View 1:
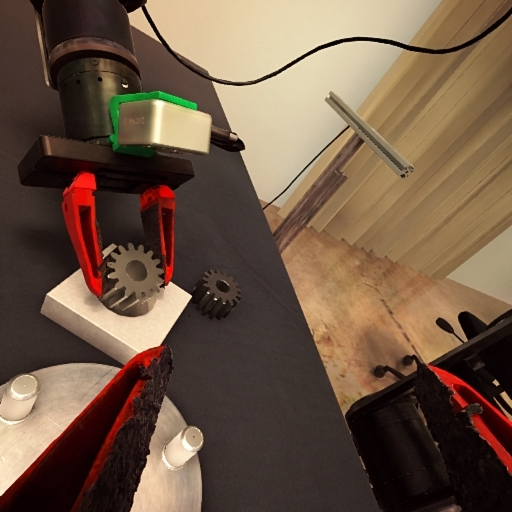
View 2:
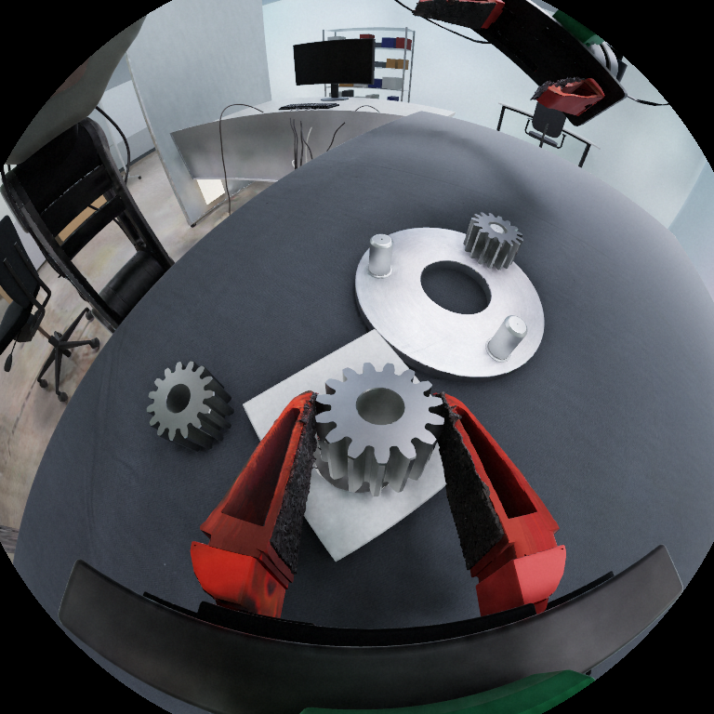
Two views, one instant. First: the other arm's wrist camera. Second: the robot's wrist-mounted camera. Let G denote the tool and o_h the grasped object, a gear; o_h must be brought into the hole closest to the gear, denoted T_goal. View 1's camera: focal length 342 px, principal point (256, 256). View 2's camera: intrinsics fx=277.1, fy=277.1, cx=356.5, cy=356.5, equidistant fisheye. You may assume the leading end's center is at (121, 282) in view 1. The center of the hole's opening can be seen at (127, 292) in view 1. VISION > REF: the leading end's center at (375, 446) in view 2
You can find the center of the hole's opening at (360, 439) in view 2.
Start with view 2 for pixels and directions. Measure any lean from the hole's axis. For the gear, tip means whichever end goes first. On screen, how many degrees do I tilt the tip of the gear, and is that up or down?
20°, up
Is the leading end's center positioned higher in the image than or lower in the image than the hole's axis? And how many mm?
lower, 5 mm
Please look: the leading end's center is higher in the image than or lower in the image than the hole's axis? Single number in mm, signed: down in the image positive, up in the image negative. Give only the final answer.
5
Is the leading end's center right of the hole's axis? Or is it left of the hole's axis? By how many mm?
right, 6 mm
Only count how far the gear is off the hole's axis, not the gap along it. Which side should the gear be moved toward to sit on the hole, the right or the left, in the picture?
left
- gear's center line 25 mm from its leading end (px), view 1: (137, 270)
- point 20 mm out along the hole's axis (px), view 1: (136, 275)
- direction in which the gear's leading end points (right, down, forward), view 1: [-0.69, 0.38, 0.62]
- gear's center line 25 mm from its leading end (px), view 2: (380, 405)
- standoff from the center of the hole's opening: 7 mm
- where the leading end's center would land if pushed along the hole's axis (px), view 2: (374, 449)
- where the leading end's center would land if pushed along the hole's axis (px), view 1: (117, 288)
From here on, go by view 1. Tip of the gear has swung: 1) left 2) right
1
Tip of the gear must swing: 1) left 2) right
2
